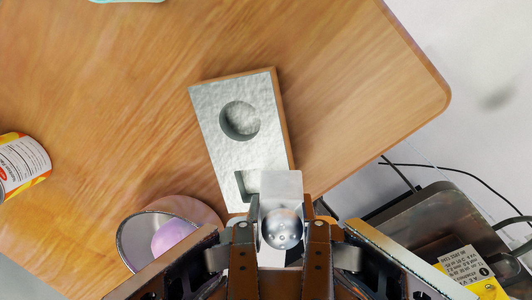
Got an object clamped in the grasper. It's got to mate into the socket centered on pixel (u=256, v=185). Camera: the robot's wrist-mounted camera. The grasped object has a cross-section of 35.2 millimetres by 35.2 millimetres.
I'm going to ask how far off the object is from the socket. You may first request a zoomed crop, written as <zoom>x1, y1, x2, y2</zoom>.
<zoom>230, 80, 440, 290</zoom>
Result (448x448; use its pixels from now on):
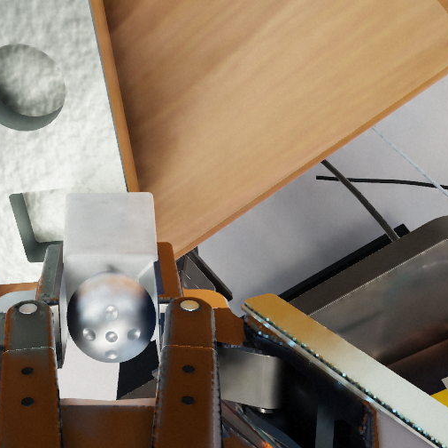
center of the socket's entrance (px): (57, 225)
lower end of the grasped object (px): (109, 233)
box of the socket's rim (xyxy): [7, 185, 105, 263]
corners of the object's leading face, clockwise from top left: (65, 192), (153, 191), (152, 274), (67, 274)
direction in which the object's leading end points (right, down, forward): [0.05, -0.21, 0.98]
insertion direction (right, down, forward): [0.16, -0.42, 0.89]
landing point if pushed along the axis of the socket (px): (112, 219)
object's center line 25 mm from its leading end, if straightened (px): (101, 271)
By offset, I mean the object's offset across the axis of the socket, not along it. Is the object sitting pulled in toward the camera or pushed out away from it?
Pulled in toward the camera, 11 mm.
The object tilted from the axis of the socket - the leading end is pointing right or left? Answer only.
left
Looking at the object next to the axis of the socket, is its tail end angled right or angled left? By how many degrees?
3° right
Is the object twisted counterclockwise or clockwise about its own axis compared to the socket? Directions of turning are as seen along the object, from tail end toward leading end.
clockwise
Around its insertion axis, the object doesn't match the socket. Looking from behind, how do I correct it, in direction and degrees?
Counter-clockwise by 10°
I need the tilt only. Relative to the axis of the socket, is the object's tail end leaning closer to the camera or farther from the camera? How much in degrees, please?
14° closer
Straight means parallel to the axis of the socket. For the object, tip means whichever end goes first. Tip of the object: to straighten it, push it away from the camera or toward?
Toward
